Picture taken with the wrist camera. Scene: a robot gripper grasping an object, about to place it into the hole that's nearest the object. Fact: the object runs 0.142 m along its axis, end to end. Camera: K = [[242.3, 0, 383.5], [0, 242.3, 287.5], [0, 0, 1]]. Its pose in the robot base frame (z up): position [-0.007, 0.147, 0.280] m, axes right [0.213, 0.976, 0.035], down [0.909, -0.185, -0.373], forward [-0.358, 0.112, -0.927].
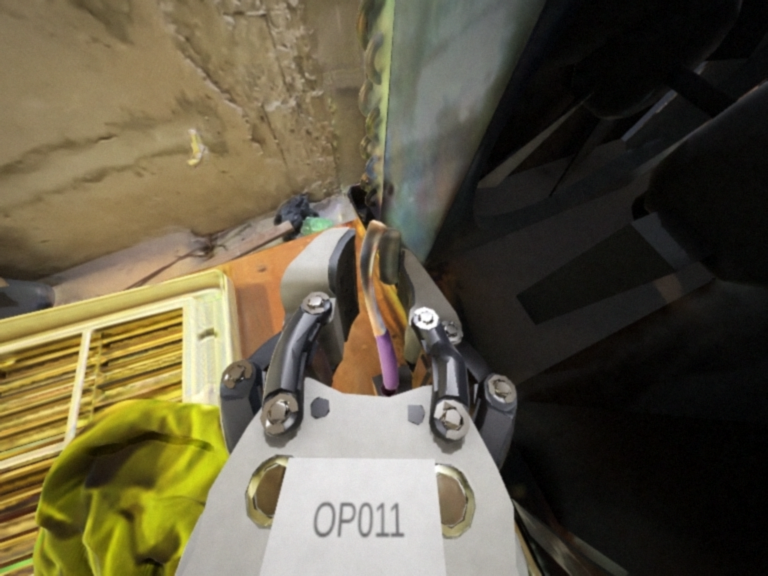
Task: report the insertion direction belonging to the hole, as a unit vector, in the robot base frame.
[0.50, 0.00, -0.86]

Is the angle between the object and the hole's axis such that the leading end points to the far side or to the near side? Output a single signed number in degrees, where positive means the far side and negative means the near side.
-1

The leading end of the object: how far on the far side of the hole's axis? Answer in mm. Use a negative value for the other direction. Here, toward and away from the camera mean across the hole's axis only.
+4.1

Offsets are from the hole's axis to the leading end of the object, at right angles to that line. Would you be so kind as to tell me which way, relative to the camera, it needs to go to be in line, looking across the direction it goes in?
Toward the camera

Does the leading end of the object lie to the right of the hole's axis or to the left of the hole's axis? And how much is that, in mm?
2.6 mm right

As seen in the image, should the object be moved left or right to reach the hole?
Left

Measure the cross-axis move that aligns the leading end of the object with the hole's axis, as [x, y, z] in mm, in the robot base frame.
[3.2, -3.0, 1.9]

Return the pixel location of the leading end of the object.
(391, 383)

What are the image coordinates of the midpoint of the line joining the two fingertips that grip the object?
(380, 250)

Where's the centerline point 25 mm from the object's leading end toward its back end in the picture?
(389, 365)

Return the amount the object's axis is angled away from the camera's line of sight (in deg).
31

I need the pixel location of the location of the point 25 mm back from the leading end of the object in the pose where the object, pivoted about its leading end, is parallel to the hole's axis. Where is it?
(389, 366)

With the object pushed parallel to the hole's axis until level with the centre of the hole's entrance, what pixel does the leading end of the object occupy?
(391, 383)
